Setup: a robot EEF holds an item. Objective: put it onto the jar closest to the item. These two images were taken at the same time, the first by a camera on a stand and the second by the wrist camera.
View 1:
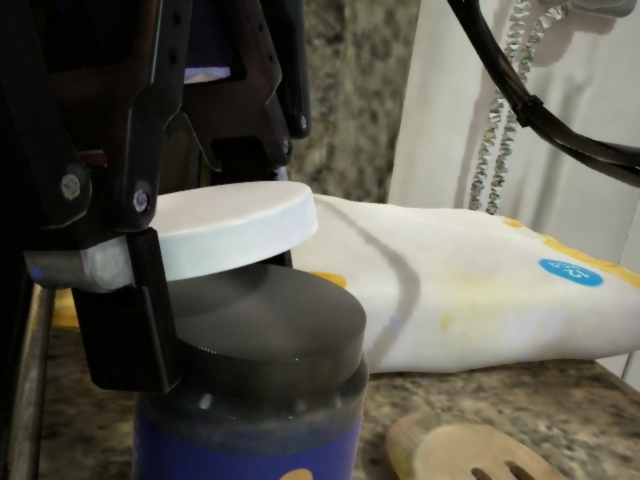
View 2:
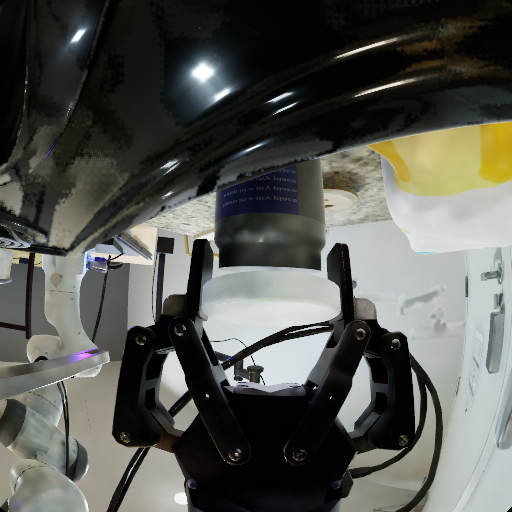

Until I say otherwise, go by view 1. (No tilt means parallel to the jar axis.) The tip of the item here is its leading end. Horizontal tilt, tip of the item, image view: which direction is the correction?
Left
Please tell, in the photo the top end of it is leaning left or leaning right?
left
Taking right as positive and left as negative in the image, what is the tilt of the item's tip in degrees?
15°
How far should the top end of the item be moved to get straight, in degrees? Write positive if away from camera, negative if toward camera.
-7°
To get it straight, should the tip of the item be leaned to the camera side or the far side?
Lean it 7° to the far side.
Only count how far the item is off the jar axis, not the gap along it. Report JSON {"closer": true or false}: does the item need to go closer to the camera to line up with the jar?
{"closer": true}
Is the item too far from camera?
Yes
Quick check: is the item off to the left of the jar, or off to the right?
It's off to the left.
